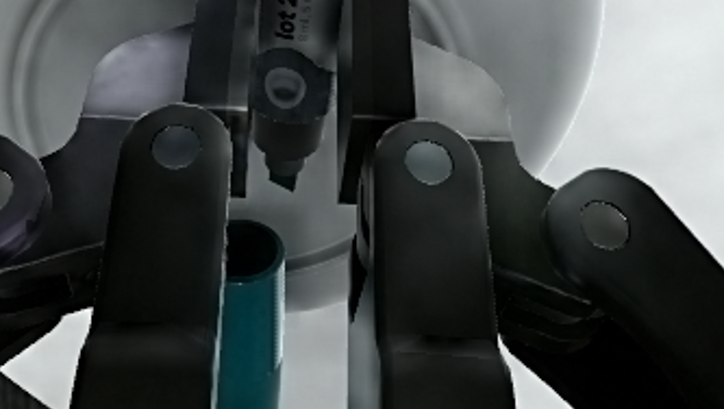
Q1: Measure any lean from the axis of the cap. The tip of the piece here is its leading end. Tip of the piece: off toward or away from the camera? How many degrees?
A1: Away, 12°
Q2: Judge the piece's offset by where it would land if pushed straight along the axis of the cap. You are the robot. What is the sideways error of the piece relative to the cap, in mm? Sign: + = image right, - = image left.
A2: +7 mm
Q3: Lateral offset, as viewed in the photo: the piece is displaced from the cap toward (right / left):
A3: Right
